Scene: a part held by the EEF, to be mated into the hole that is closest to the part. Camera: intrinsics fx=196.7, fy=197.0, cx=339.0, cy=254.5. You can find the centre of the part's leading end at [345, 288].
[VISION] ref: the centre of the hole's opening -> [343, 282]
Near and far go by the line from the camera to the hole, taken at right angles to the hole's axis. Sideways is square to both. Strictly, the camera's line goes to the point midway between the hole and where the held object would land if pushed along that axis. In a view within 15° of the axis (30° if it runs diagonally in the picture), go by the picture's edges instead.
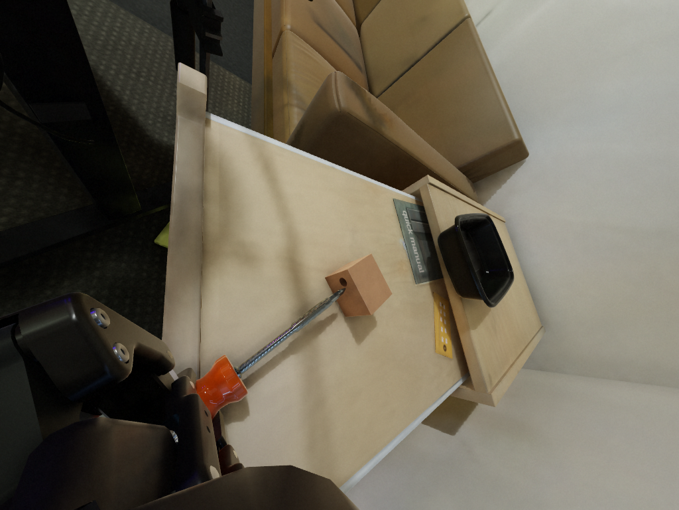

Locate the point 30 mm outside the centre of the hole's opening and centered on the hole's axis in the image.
[321, 297]
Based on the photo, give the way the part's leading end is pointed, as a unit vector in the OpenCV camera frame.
[0.69, -0.43, 0.58]
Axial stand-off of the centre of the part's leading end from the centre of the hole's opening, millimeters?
4.4 mm
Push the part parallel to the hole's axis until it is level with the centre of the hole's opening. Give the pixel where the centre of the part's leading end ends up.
[348, 286]
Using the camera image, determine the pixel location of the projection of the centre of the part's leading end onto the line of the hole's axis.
[340, 284]
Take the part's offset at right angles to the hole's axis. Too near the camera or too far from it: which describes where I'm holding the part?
Too near the camera.
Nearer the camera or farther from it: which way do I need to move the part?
Farther from it.
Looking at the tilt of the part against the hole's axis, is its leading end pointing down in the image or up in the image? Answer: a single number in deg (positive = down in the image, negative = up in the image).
-1
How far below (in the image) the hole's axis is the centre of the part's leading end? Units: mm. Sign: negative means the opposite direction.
6.1
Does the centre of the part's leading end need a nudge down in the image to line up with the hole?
no
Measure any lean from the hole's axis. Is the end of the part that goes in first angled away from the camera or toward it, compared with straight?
toward
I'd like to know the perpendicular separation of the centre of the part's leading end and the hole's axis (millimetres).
6.7
